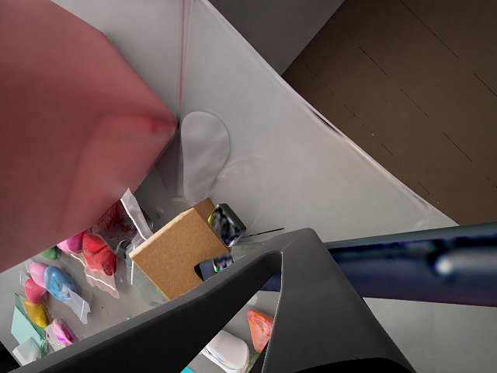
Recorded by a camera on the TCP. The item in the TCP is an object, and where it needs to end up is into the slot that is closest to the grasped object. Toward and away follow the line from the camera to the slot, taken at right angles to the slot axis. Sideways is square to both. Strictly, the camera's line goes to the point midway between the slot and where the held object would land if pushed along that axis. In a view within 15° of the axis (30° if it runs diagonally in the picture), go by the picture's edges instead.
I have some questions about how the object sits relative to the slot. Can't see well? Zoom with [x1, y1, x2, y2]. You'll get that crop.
[160, 230, 260, 330]
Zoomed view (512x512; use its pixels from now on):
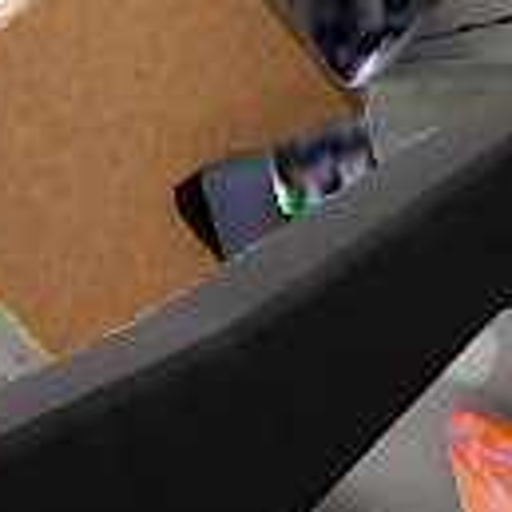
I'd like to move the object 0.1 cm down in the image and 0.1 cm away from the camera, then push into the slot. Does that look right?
No. Swing the object's tail end 10° down in the image and 6° towards the camera, pivoting on its leading end. Then make that move, and slide it straight in.
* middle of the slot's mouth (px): (231, 224)
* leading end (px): (234, 219)
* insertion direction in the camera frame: [-0.54, 0.23, 0.81]
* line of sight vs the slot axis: 23°
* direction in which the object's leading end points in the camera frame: [-0.66, 0.31, 0.68]
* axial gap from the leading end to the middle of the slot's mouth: 0.1 cm
